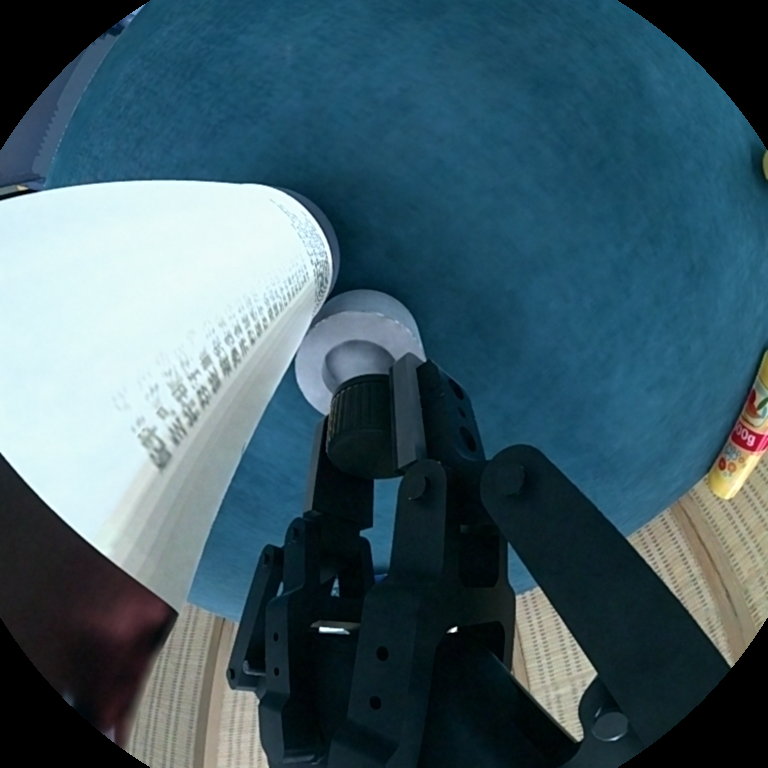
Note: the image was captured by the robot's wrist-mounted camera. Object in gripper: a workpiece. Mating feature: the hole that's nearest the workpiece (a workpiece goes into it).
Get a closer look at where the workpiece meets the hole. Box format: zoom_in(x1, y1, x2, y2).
zoom_in(290, 280, 520, 510)
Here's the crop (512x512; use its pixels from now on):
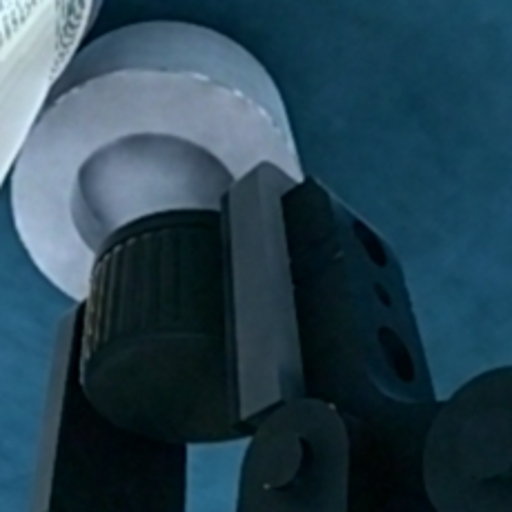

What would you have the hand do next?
Swing the workpiece's tail end 12° toward the camera, pivoting on its leading end. Move the workpiece 7.1 mm left and 5.2 mm away from the camera. Then slide it straight in.

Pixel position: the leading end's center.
[194, 282]

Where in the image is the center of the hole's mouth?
[155, 210]

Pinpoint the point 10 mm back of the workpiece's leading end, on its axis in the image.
[195, 336]

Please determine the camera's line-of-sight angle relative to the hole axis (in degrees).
31°

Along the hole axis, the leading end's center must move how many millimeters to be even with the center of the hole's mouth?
28.2 mm

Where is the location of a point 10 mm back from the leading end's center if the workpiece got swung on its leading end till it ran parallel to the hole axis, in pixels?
[194, 326]

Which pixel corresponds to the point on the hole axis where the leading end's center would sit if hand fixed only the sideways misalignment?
[145, 306]

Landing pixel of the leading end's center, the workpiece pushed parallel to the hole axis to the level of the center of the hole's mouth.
[196, 188]
